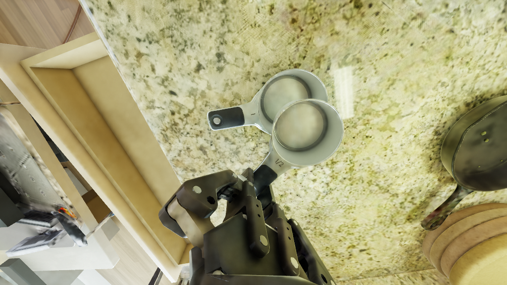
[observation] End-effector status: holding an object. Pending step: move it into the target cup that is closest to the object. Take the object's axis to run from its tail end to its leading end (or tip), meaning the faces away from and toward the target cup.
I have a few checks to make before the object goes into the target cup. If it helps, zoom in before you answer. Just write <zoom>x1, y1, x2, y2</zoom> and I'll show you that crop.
<zoom>190, 40, 370, 220</zoom>
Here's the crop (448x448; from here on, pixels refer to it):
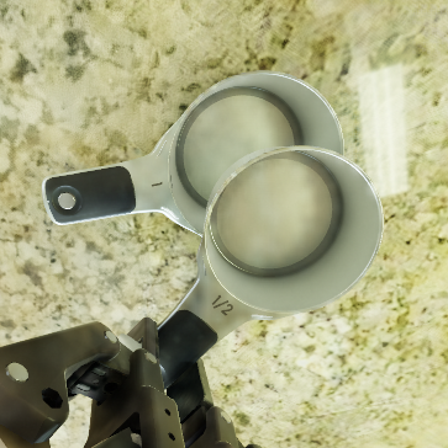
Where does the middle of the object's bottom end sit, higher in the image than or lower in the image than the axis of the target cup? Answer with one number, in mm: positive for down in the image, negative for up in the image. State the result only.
22
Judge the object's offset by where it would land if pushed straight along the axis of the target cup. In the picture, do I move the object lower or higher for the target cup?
Move it higher in the picture.
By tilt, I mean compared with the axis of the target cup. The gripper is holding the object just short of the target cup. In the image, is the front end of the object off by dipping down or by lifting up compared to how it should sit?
down
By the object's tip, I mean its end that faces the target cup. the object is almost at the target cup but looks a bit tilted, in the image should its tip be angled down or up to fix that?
its tip should be angled up.
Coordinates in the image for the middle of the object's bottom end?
(273, 216)
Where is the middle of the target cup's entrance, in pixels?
(254, 168)
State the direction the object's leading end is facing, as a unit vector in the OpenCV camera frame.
[0.06, -0.34, 0.94]
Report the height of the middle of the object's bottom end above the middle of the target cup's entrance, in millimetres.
8 mm
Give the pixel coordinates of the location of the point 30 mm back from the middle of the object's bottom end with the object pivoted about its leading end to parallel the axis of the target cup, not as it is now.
(291, 236)
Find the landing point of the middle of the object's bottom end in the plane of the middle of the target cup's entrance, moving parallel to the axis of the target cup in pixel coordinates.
(269, 211)
